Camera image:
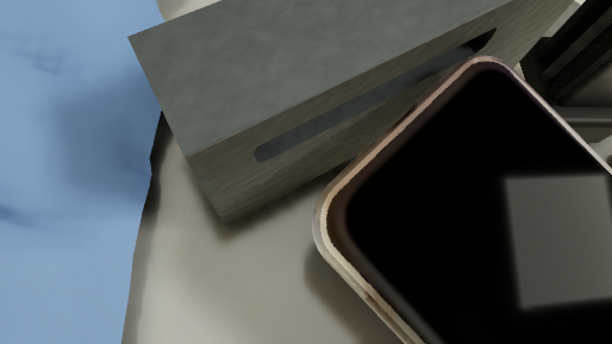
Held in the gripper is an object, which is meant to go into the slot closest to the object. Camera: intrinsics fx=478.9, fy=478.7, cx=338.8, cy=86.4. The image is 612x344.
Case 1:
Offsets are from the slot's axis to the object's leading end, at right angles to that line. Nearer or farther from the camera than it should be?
nearer
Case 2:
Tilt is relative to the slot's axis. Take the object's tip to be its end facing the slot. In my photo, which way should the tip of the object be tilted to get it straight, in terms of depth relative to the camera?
Away from the camera
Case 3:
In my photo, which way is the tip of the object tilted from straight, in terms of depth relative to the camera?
Toward the camera
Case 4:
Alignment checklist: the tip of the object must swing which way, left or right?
right
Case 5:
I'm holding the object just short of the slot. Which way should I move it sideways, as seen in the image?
Right.
